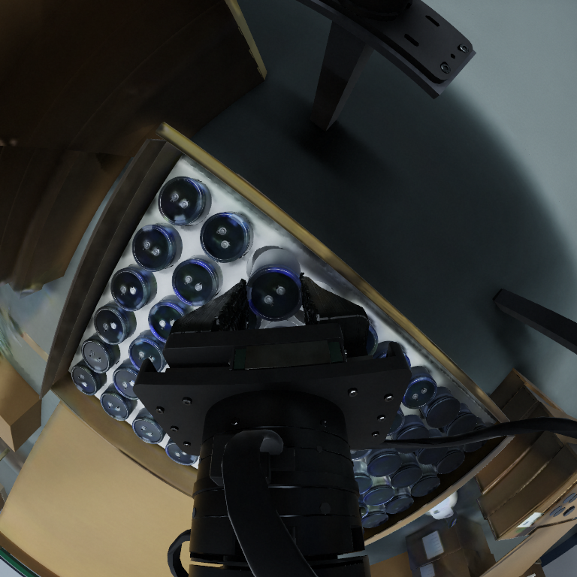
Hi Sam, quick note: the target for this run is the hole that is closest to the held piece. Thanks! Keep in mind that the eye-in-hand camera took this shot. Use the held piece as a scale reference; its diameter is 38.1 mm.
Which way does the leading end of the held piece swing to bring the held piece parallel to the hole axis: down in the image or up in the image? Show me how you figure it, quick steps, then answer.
Leading end at [276, 271]
50 mm back along its center line: [274, 295]
If it were straight, that would be at [273, 287]
The difference has a component of 9.0 px down in the image
At about 1.52 px/mm, that's 9.0 / 1.52 = 5.9 mm
Its back end leans asin(5.9 / 50) = 7° that way, so its leading end points up in the image
Answer: down
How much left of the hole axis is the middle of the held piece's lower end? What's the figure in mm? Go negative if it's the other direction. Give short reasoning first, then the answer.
Leading end at [276, 271], hole at [270, 269]
Gap along the axis ≈ 4.4 mm
Pushed straight in, it lands at [276, 270]
Its miss has a component of 6.3 px right
Scale that way ≈ 1.23 px/mm
Offset = 6.3 / 1.23 = 5.1 mm
Answer: -5.1
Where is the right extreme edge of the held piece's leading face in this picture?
[300, 271]
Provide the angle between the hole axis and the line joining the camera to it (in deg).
12°
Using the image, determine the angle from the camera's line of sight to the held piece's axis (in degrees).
18°
